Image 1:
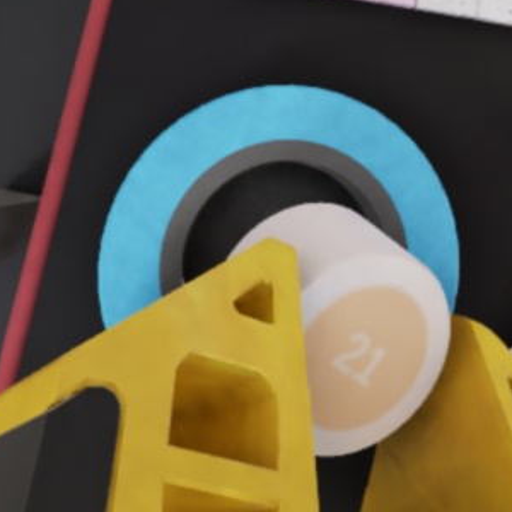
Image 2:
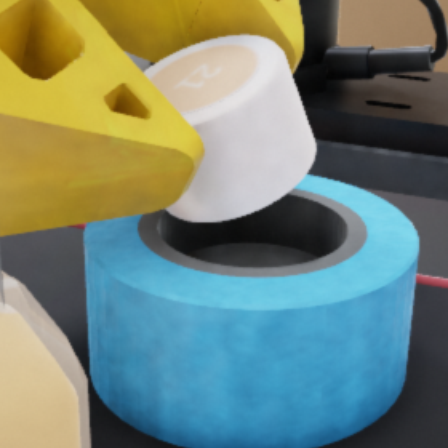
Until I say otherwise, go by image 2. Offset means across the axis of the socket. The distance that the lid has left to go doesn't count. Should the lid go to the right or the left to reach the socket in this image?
The right
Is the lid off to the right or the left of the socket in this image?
The left
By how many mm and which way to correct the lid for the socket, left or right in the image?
3.0 mm right
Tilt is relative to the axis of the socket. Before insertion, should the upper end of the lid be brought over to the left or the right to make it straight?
right
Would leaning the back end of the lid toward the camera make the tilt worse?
Yes
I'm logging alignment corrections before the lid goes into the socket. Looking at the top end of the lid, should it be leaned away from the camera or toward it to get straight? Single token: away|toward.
away
